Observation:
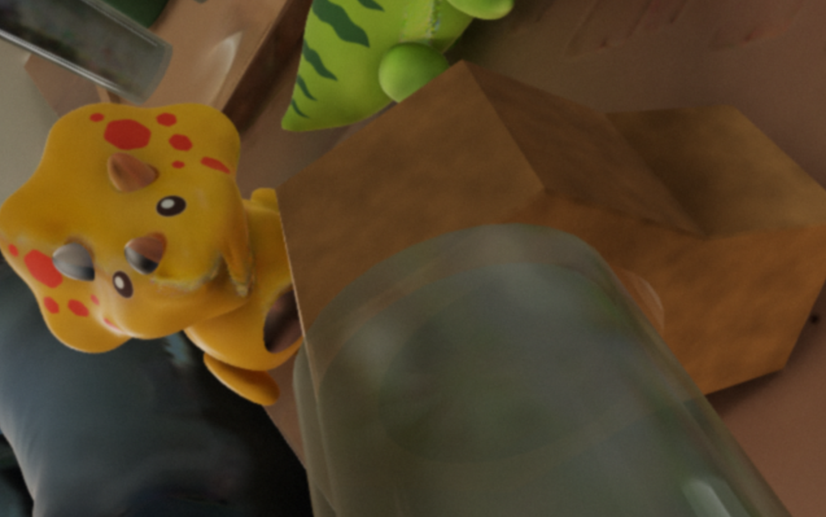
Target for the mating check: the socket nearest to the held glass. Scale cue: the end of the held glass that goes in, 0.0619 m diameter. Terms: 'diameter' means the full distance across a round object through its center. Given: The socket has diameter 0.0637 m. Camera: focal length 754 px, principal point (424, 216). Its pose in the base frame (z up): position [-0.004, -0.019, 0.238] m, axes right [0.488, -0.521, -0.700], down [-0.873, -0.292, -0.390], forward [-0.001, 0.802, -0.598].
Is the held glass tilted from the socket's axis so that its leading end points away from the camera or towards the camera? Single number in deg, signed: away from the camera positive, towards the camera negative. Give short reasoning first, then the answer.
If it were straight, the held glass would be seen about 54° from end-on
It's seen about 54° from end-on
Its back end leans 54 - 54 = 0°
=> 0

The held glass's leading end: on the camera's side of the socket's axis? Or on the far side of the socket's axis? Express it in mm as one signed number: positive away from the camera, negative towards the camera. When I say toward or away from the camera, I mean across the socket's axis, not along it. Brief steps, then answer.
Leading end at (461, 352), socket at (525, 373)
Gap along the axis ≈ 8.9 mm
Pushed straight in, it lands at (446, 316)
Its miss has a component of 83.5 px towards the camera
Scale that way ≈ 3.0 px/mm
Offset = 83.5 / 3.0 = 27.8 mm
=> -27.8

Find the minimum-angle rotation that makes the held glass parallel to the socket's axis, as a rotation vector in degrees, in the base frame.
[-1, 0, 0]

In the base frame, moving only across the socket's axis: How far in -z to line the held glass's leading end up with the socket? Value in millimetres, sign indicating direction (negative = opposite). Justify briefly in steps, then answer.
Move right ≈ 9.6 mm, along [0.80, -0.37, -0.48]
Move away from the camera ≈ 27.9 mm, along [-0.43, 0.20, -0.88]
z: 9.6 × -0.48 + 27.9 × -0.88 = -29.2 mm
=> +29.2

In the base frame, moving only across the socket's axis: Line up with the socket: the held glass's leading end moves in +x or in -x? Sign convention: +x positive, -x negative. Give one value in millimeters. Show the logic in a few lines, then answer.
Move right ≈ 9.6 mm, along [0.80, -0.37, -0.48]
Move away from the camera ≈ 27.9 mm, along [-0.43, 0.20, -0.88]
x: 9.6 × 0.8 + 27.9 × -0.43 = -4.3 mm
=> -4.3

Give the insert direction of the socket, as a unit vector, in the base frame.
[0.42, 0.91, 0.00]

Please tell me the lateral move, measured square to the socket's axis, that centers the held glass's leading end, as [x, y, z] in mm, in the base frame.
[-4.4, 2.0, -29.1]

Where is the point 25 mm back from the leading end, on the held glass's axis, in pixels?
(513, 476)

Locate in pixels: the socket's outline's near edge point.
(489, 282)

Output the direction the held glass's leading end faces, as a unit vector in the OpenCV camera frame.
[-0.28, -0.63, 0.72]

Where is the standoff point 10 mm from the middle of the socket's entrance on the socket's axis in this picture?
(543, 412)

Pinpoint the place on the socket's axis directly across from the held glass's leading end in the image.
(541, 407)

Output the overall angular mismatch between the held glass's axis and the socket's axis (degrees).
1°
